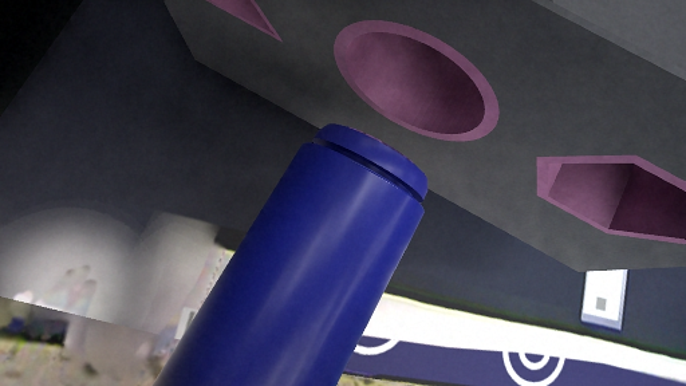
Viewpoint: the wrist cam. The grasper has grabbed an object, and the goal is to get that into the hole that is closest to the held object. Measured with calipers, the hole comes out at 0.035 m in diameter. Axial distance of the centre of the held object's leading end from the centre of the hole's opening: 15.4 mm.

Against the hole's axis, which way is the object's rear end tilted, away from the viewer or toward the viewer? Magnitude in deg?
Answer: 8° away
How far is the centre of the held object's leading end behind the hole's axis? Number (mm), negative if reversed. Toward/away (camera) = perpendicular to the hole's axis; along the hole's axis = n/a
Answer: 5.3
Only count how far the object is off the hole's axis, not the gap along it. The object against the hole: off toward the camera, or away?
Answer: away
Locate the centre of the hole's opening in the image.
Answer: [411, 89]
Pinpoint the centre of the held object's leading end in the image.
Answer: [377, 151]
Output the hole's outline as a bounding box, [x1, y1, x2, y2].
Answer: [345, 32, 484, 134]
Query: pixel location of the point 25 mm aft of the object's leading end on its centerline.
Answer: [325, 244]
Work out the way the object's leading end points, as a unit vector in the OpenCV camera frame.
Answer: [0.49, -0.87, 0.08]
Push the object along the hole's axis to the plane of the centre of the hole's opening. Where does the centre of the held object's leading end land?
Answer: [407, 99]
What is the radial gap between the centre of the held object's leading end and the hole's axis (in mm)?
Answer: 5.4
